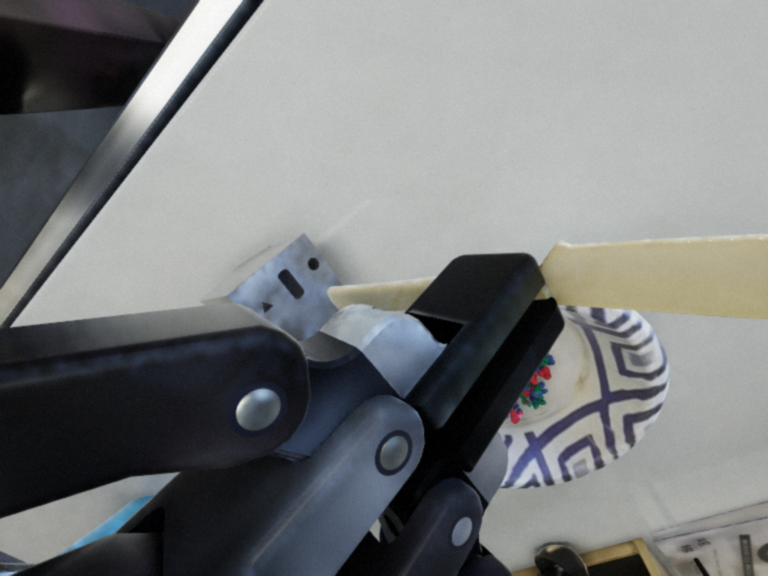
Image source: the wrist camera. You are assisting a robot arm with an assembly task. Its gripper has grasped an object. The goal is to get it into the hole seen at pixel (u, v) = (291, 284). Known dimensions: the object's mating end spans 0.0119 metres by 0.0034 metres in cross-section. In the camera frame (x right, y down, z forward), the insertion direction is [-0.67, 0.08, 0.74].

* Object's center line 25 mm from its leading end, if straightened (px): (374, 296)

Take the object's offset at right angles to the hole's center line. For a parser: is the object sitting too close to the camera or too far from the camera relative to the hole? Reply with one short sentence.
It is too far from the camera.

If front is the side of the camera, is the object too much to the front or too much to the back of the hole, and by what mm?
Too much to the back, 3.8 mm.
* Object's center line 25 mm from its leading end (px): (373, 298)

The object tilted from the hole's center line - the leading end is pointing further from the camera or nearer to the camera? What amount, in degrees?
Further, 1°
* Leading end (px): (333, 300)

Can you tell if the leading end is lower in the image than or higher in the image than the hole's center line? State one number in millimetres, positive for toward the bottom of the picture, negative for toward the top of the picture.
+9.0

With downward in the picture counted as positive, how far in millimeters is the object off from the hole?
+9.0 mm
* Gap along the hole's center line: 25.7 mm
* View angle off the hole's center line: 27°
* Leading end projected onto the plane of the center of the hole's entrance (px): (302, 303)

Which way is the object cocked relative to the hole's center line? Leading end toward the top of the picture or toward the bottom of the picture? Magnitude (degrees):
Up, 1°

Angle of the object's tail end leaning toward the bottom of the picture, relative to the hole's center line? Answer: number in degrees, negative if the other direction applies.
+1
